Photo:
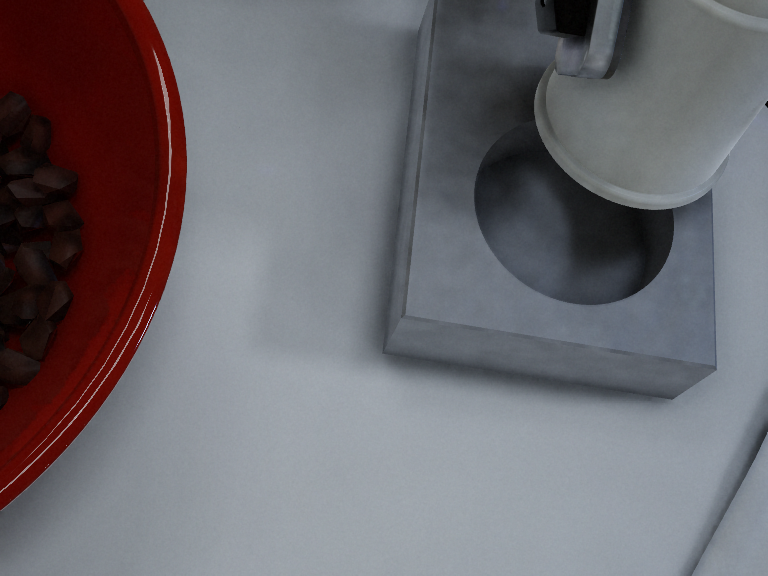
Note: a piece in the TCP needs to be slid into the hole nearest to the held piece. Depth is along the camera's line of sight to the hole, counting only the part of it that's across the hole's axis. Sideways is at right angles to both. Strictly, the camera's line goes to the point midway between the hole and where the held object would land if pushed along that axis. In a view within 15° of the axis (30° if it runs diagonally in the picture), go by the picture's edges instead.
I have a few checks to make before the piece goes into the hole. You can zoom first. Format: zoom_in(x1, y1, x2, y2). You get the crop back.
zoom_in(298, 0, 768, 470)
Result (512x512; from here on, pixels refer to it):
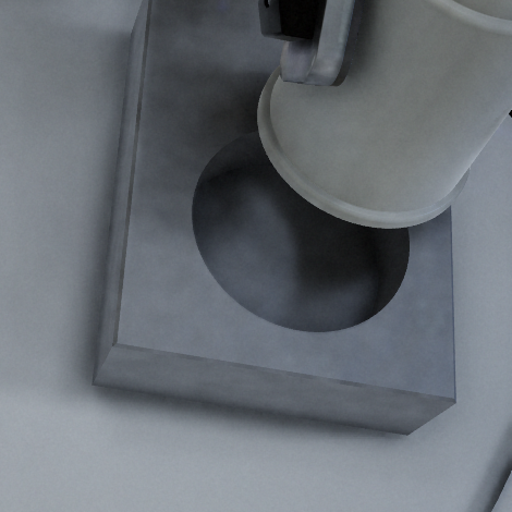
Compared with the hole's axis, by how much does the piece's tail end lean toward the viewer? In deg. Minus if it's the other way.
-6
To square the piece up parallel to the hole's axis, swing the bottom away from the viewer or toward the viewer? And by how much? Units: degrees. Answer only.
6° away
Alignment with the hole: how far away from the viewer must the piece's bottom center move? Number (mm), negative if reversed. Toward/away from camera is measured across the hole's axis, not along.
-17.2
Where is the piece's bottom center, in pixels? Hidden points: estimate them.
(361, 137)
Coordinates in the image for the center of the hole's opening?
(302, 226)
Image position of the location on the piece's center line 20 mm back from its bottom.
(402, 73)
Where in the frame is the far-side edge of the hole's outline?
(357, 152)
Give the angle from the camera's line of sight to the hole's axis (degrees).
34
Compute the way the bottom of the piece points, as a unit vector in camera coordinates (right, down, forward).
[-0.19, 0.49, 0.85]
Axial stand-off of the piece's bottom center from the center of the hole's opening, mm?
13.6 mm
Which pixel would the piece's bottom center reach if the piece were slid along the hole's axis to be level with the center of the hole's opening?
(337, 169)
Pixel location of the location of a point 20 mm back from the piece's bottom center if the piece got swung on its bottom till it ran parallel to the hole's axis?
(402, 82)
